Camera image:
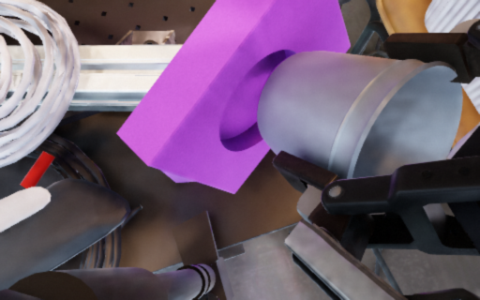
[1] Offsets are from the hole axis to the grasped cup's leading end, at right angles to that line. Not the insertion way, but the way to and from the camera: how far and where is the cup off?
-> 8.3 mm too far from the camera
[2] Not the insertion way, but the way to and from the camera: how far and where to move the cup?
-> 8.3 mm closer to the camera
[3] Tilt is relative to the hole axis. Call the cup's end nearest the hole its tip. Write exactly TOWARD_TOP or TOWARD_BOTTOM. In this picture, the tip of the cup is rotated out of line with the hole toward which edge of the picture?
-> TOWARD_BOTTOM
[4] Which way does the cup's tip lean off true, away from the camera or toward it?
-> Away
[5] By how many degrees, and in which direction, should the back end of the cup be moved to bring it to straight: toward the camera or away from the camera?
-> 18°, away from the camera
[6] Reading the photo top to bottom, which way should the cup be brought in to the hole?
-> Toward the bottom
